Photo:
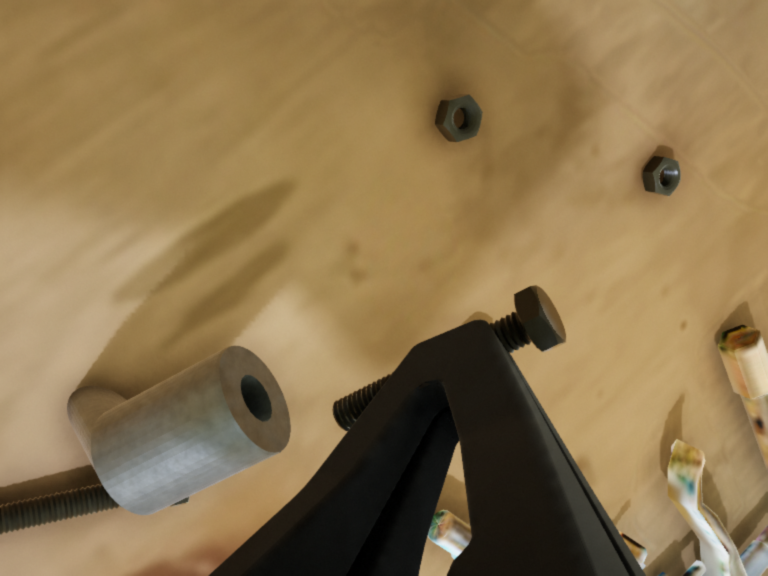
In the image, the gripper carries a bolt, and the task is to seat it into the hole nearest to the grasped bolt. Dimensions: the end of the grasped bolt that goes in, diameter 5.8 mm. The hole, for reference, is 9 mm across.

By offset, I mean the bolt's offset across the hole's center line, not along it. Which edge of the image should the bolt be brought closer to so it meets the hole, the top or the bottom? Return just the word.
top
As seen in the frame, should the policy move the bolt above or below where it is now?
Above
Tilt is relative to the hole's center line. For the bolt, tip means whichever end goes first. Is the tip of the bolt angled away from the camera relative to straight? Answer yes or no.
yes
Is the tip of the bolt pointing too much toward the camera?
No
